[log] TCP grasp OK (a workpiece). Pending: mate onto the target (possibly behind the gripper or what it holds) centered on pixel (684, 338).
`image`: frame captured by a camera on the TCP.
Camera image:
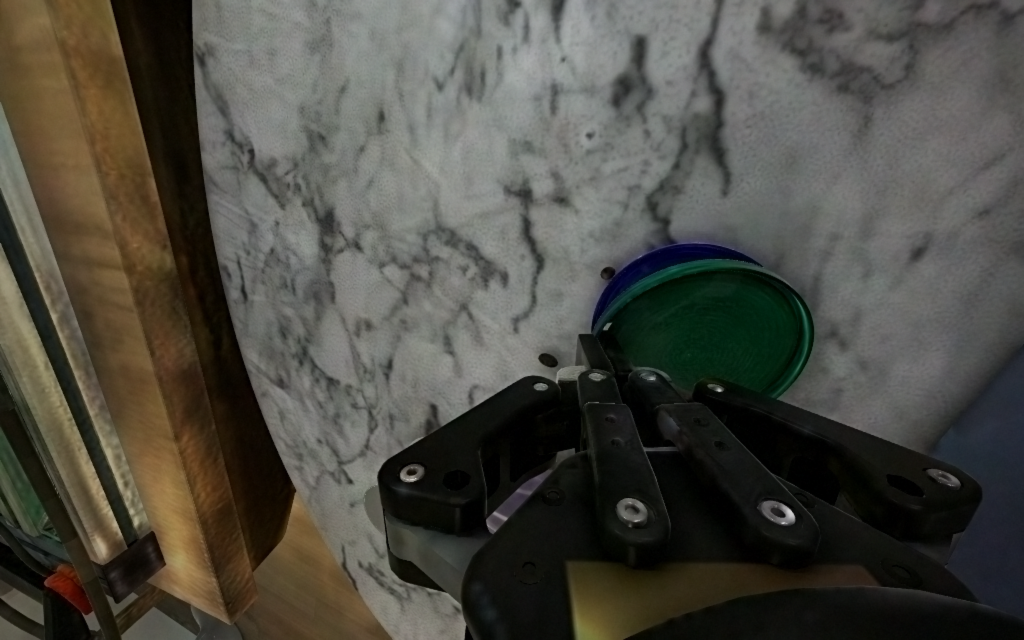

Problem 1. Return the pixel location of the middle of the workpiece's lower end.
(688, 351)

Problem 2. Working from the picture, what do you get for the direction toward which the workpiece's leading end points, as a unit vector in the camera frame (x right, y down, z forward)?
[0.10, -0.57, 0.82]

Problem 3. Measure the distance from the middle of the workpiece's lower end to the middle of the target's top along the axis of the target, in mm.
19.1

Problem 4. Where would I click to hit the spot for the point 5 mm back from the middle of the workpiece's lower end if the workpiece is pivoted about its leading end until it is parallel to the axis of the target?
(689, 356)

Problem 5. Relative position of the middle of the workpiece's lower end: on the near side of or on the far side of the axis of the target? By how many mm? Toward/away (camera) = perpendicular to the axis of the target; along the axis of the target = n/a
1.2 mm to the near side

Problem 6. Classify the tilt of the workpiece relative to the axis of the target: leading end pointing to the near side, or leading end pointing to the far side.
near side

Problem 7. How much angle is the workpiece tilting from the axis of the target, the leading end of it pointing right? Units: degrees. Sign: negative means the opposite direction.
-7
